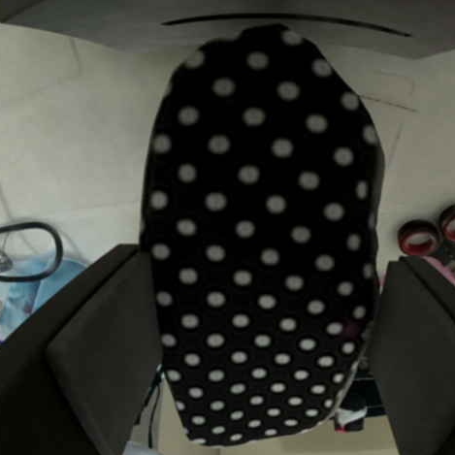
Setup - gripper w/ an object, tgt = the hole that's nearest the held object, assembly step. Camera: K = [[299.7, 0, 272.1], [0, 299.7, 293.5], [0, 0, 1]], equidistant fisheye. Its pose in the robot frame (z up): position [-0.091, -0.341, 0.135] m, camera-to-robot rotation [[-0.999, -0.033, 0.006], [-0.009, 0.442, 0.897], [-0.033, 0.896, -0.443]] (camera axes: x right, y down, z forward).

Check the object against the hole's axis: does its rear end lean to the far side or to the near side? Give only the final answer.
Near side

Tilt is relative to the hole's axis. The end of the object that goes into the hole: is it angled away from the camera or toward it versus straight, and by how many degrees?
Away from the camera, 5.3°

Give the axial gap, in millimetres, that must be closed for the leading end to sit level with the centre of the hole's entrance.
1 mm

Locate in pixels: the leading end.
(267, 23)

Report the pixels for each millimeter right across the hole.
5.7

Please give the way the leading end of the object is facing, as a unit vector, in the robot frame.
[0.00, -0.82, -0.58]

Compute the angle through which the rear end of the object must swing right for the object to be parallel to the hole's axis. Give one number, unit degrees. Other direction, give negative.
0.3

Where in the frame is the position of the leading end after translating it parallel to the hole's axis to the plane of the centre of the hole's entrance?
(267, 18)

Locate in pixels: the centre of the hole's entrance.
(289, 16)

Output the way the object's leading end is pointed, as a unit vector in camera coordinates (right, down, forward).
[0.03, -0.88, -0.48]

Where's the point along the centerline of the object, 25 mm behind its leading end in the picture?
(263, 148)

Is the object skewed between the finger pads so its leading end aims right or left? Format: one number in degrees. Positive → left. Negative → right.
0.9

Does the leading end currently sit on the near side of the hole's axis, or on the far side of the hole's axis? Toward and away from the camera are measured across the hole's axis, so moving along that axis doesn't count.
Far side

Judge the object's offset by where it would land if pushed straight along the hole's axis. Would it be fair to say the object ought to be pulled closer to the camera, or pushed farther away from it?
pulled

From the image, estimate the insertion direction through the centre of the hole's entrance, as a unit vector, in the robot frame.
[0.00, -0.87, -0.50]

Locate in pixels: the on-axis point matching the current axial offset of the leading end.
(289, 22)

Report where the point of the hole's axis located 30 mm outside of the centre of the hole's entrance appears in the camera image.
(284, 167)

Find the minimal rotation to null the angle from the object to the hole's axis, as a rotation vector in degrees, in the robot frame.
[-5, 0, 0]
